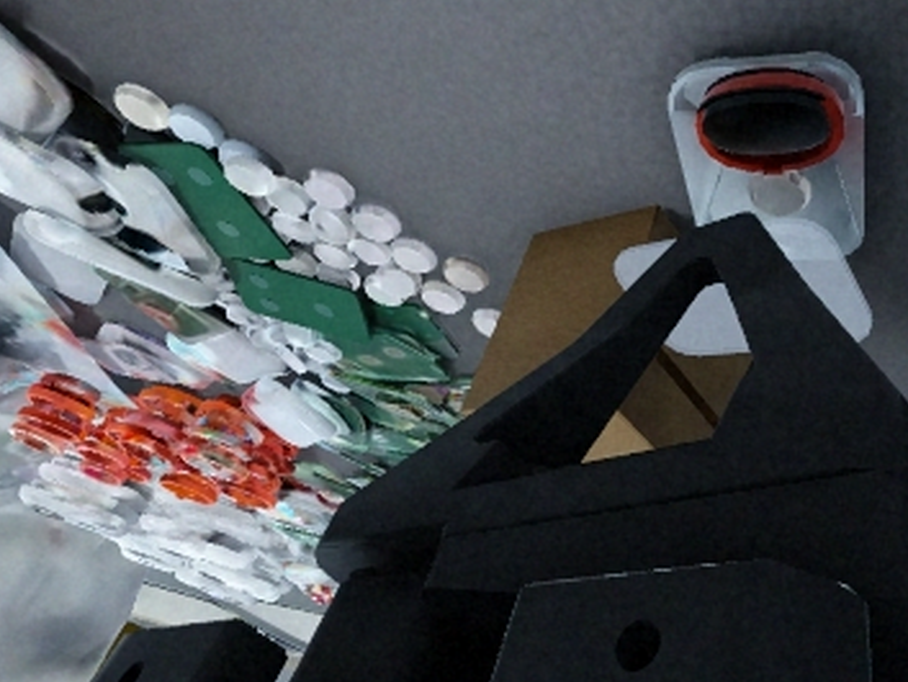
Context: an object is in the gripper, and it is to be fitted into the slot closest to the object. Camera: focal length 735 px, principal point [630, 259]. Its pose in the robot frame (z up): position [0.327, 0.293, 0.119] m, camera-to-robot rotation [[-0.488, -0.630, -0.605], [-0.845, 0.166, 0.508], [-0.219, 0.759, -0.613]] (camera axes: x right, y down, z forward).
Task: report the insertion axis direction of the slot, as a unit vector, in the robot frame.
[0.00, 1.00, 0.00]

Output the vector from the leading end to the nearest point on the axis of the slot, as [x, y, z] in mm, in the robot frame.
[-28.4, 0.0, 3.8]

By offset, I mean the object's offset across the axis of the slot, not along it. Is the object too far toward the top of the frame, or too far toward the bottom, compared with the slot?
Too far toward the top

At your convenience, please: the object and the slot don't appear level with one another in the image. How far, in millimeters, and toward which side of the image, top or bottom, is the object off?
Toward the top, 20.0 mm

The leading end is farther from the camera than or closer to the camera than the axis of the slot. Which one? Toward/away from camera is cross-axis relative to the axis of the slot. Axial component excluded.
closer

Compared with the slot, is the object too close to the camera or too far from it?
Too close

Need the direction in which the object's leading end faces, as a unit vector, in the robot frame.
[-0.07, 0.99, -0.09]

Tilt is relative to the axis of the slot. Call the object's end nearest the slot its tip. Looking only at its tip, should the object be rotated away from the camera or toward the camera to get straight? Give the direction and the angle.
Toward the camera, 6°

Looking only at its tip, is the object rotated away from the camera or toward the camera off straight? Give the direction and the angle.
Away from the camera, 6°

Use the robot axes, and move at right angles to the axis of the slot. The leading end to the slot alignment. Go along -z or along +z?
+z

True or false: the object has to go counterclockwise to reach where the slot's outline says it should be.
True.

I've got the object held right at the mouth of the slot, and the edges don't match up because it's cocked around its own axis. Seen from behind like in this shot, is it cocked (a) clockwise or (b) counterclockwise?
a

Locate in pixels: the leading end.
[640, 307]

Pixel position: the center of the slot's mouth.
[691, 392]

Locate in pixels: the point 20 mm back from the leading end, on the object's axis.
[720, 297]

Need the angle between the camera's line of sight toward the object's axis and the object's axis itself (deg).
53

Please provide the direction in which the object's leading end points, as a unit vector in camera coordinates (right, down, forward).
[-0.79, 0.14, 0.60]

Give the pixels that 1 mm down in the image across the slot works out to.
4.3

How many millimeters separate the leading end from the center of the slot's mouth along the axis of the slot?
1.1 mm

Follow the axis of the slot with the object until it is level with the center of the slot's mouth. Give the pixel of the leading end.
[636, 308]

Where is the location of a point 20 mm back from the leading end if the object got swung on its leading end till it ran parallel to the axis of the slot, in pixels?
[725, 294]
